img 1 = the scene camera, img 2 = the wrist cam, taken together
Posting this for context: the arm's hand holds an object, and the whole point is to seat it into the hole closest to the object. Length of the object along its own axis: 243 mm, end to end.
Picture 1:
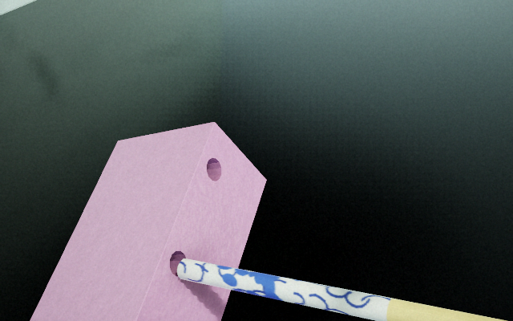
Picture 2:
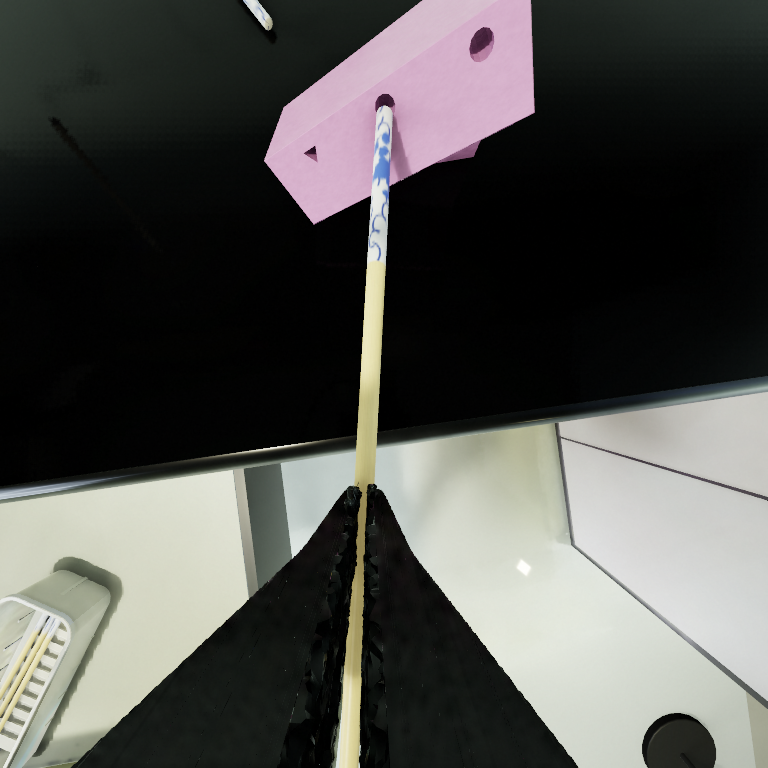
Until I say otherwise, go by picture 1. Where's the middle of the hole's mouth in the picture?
(178, 263)
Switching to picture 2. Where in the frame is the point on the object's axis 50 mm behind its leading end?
(379, 210)
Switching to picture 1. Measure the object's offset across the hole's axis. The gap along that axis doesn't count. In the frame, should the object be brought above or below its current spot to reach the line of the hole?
Above
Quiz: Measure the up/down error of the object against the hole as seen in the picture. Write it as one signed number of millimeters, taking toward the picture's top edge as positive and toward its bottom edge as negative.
-1.7 mm
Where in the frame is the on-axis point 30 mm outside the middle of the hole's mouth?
(248, 260)
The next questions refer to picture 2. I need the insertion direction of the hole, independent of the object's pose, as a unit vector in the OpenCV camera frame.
[0.04, -0.91, 0.42]
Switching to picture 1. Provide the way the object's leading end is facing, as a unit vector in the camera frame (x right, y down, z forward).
[-0.86, -0.08, 0.50]
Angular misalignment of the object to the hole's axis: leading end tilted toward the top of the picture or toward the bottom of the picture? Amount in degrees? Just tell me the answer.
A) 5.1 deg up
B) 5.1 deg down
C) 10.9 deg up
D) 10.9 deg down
C
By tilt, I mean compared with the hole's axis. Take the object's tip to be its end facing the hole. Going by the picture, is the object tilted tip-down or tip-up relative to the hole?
tip-up
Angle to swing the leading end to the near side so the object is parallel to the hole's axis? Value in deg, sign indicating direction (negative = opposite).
-6.6
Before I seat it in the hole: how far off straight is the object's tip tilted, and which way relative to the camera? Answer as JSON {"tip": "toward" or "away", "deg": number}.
{"tip": "toward", "deg": 6.6}
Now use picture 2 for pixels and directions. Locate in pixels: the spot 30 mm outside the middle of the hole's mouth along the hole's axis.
(382, 146)
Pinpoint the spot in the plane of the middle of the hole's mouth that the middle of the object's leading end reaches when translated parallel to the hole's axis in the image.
(384, 112)
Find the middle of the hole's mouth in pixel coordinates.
(385, 107)
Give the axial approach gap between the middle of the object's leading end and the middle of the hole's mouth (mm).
0.7 mm
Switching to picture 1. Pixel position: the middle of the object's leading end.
(181, 268)
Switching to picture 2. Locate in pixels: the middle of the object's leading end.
(384, 113)
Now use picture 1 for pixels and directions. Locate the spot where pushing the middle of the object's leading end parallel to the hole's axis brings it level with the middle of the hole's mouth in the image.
(180, 268)
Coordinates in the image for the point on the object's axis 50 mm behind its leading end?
(312, 294)
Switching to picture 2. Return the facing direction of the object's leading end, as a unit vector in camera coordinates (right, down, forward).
[0.04, -0.98, 0.21]
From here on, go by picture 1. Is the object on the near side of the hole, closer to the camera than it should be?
No
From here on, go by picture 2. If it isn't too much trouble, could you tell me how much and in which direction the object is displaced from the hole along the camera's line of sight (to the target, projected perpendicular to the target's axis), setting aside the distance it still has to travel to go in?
1.9 mm away from the camera
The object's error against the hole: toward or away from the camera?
Away
